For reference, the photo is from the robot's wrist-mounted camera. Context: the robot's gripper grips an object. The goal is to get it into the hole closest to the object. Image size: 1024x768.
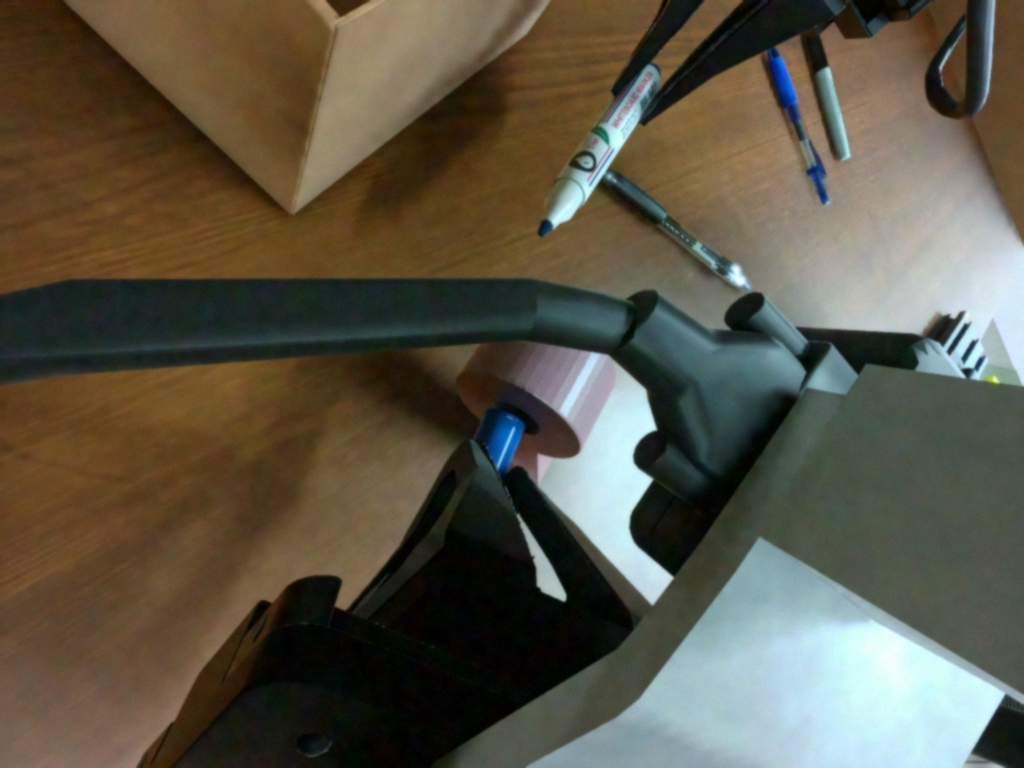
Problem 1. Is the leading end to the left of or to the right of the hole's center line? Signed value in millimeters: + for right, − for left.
-3.1

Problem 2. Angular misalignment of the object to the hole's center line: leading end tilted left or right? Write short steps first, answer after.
Leading end at (504, 419)
10 mm back along its center line: (494, 444)
If it were straight, that would be at (490, 442)
The difference has a component of 4.0 px right
At about 2.9 px/mm, that's 4.0 / 2.9 = 1.4 mm
Its tail end leans asin(1.4 / 10) = 8° that way, so its leading end points left
Answer: left

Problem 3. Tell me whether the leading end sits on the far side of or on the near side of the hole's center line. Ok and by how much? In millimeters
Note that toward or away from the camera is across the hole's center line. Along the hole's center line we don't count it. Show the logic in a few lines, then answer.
Leading end at (504, 419), hole at (515, 418)
Gap along the axis ≈ 4.0 mm
Pushed straight in, it lands at (510, 410)
Its miss has a component of 4.0 px to the near side
Scale that way ≈ 1.0 px/mm
Offset = 4.0 / 1.0 = 4.0 mm
Answer: near side, 4.0 mm

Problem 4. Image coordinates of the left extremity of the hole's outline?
(492, 404)

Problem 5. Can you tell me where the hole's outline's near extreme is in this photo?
(521, 409)

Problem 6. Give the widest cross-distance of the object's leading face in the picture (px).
43 px

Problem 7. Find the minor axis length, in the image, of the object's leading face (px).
16 px

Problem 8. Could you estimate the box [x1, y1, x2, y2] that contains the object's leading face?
[485, 408, 524, 430]

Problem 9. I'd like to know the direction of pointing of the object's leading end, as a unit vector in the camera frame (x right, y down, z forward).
[0.36, -0.83, 0.43]
